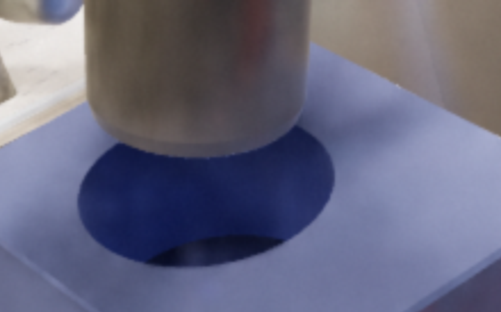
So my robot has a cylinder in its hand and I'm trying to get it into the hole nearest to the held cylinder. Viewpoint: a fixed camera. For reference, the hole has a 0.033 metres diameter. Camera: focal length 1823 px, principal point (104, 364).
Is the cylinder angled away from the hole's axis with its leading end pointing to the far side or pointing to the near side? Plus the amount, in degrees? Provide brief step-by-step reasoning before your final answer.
If it were straight, the cylinder would be seen about 57° from end-on
It's seen about 62° from end-on
Its rear end leans 62 - 57 = 5° to the far side, so its leading end points to the near side
Answer: 5° to the near side

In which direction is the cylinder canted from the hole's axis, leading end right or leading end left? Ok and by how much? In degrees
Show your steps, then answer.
Leading end at (195, 107)
10 mm back along its center line: (196, 36)
If it were straight, that would be at (186, 41)
The difference has a component of 11.2 px right
At about 7.92 px/mm, that's 11.2 / 7.92 = 1.4 mm
Its rear end leans asin(1.4 / 10) = 8° that way, so its leading end points left
Answer: 8° left

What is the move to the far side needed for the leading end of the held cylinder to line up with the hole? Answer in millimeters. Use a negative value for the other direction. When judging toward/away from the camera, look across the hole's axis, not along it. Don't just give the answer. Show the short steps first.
Leading end at (195, 107), hole at (204, 185)
Gap along the axis ≈ 5.0 mm
Pushed straight in, it lands at (200, 138)
Its miss has a component of 46.9 px to the far side
Scale that way ≈ 4.46 px/mm
Offset = 46.9 / 4.46 = 10.5 mm
Answer: -10.5

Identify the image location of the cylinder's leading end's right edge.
(303, 103)

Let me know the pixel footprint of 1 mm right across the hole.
7.9

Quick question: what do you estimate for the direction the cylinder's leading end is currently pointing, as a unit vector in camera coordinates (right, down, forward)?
[0.02, 0.81, 0.59]

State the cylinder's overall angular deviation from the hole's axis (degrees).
10
